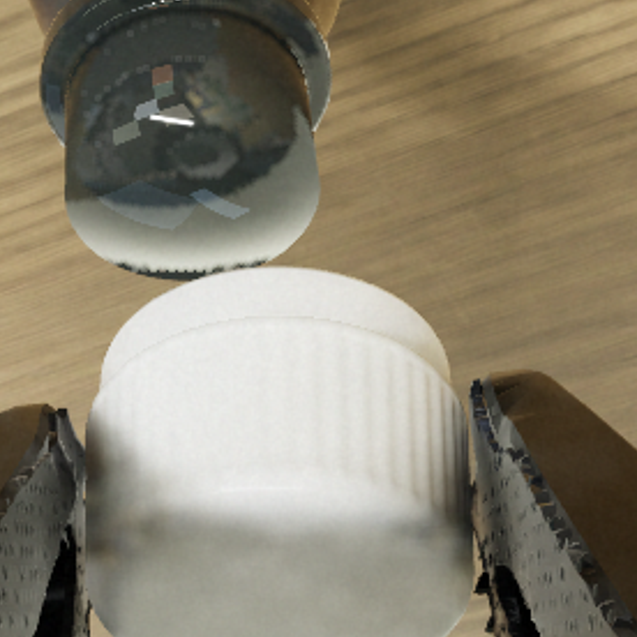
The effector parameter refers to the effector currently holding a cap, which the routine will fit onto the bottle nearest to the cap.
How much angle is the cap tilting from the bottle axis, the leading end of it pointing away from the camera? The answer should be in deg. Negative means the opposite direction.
1
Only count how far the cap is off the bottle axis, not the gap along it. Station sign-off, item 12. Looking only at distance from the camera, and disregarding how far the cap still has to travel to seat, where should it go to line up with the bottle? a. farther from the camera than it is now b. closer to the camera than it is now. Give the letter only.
a
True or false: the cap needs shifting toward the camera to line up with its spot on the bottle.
False
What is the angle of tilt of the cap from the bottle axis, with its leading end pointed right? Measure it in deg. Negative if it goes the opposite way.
3
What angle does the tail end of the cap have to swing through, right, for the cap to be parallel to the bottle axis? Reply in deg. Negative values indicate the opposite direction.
3
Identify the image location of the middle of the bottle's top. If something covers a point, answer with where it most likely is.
(192, 197)
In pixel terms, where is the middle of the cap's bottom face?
(274, 382)
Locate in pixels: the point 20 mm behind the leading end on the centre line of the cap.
(279, 588)
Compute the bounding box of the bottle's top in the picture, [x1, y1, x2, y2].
[63, 103, 320, 280]
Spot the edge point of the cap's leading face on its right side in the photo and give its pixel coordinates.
(449, 376)
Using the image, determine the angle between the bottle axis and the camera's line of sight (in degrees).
46°
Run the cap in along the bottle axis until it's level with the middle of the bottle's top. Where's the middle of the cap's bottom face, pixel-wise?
(254, 174)
